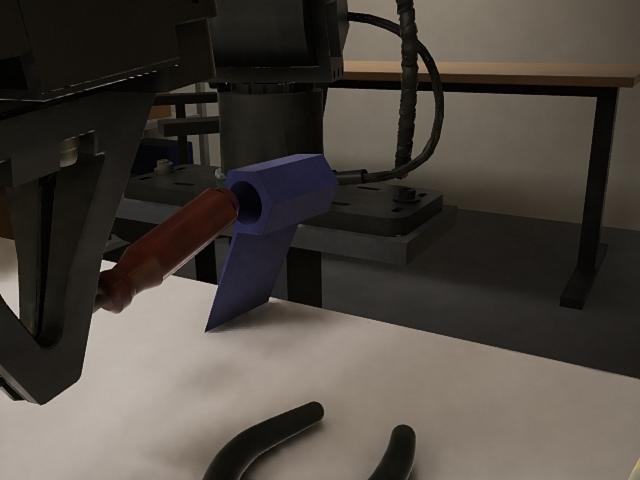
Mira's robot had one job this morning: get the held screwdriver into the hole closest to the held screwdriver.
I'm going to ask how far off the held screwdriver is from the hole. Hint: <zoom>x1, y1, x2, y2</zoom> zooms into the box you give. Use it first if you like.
<zoom>100, 90, 320, 310</zoom>
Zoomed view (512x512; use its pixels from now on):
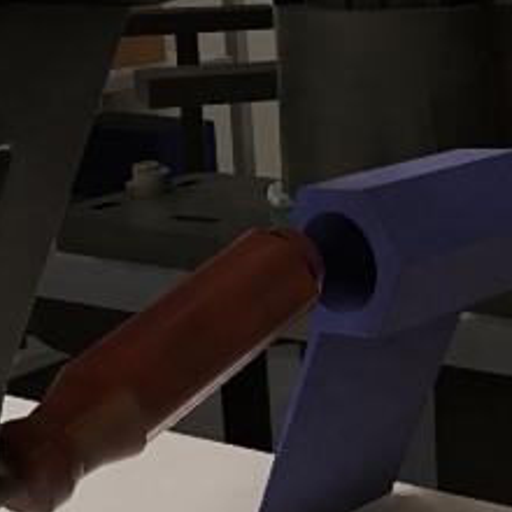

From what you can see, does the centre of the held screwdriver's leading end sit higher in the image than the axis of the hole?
Yes

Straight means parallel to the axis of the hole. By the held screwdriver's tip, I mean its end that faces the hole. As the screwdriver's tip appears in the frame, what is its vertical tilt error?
Tip tilted up

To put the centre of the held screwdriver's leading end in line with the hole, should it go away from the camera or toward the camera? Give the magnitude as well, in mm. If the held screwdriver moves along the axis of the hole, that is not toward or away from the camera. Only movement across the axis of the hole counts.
4 mm away

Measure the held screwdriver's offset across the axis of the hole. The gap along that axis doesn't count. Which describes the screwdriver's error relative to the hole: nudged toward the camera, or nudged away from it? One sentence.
It's nudged toward the camera.
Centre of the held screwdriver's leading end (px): [300, 255]
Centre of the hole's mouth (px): [337, 263]
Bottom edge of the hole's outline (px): [352, 313]
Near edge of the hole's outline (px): [373, 252]
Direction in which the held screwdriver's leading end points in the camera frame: [0.49, -0.50, 0.72]
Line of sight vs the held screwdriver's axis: 48°
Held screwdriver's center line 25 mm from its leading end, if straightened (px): [169, 293]
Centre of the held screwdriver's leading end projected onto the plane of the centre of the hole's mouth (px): [349, 241]
